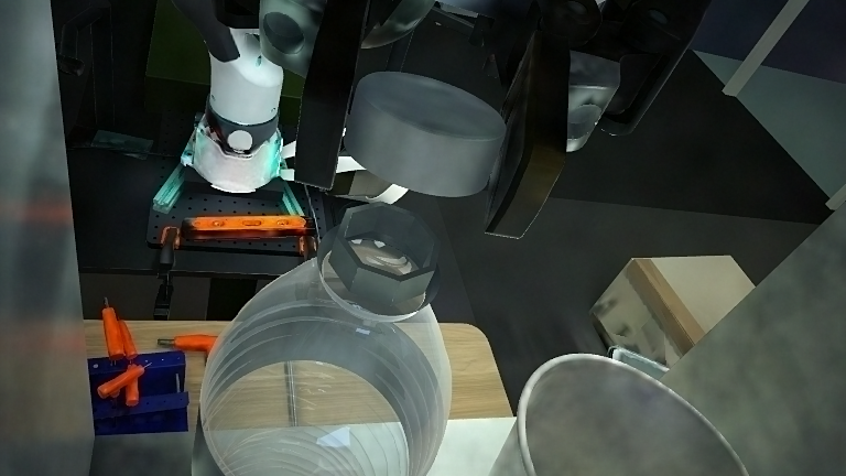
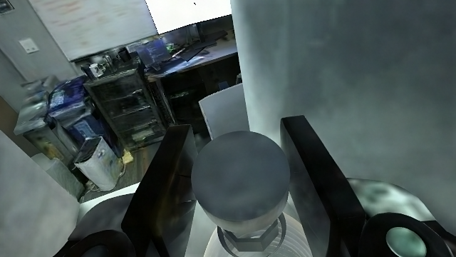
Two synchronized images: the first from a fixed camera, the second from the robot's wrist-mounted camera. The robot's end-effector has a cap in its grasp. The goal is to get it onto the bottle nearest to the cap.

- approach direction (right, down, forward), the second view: [0.18, 0.75, 0.64]
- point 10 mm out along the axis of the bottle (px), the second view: (244, 198)
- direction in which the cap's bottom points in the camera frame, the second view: [0.15, 0.60, 0.78]
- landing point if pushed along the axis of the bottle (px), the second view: (250, 218)
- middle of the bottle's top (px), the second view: (248, 213)
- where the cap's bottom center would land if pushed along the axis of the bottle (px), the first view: (388, 231)
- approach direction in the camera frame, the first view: [-0.30, 0.68, 0.66]
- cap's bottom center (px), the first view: (416, 158)
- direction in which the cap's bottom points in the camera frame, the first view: [-0.29, 0.81, 0.51]
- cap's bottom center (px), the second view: (242, 186)
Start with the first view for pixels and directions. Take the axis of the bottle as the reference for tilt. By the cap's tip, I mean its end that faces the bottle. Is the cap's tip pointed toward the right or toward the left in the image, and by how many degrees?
Toward the right, 3°
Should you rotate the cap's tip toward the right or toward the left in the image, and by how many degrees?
Toward the left, 3°
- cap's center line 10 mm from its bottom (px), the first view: (432, 108)
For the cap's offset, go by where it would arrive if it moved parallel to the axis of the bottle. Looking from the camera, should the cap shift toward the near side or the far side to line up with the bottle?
Near side
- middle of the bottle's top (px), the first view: (390, 238)
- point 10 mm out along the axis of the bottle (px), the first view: (404, 203)
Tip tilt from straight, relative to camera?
11° toward the camera.
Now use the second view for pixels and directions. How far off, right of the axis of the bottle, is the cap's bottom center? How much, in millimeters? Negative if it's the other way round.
+0.4
